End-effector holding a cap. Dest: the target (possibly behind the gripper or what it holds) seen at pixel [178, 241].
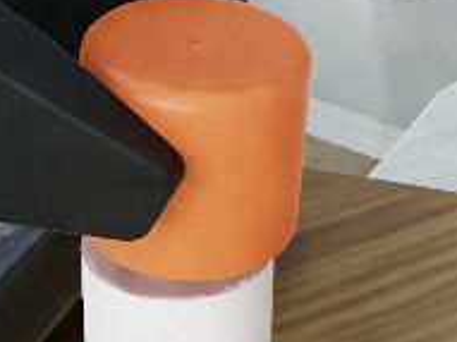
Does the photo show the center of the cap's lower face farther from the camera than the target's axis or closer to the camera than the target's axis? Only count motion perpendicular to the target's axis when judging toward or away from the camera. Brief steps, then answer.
Bottom at (189, 213), target at (178, 241)
Gap along the axis ≈ 2.6 mm
Pushed straight on, it lands at (189, 231)
Its miss has a component of 9.8 px farther from the camera
Scale that way ≈ 4.73 px/mm
Offset = 9.8 / 4.73 = 2.1 mm
Final answer: farther
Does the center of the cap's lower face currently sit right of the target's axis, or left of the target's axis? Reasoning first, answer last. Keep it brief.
Bottom at (189, 213), target at (178, 241)
Gap along the axis ≈ 2.6 mm
Pushed straight on, it lands at (189, 231)
Its miss has a component of 11.0 px right
Scale that way ≈ 8.38 px/mm
Offset = 11.0 / 8.38 = 1.3 mm
Final answer: right
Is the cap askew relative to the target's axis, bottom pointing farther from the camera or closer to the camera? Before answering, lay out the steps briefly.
If it were straight, the cap would be seen about 57° from end-on
It's seen about 54° from end-on
Its top leans 57 - 54 = 3° closer to the camera, so its bottom points farther from the camera
Final answer: farther
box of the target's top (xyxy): [80, 190, 273, 300]
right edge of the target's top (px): (274, 240)
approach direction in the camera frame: [-0.04, 0.87, 0.49]
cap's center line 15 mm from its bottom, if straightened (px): (189, 102)
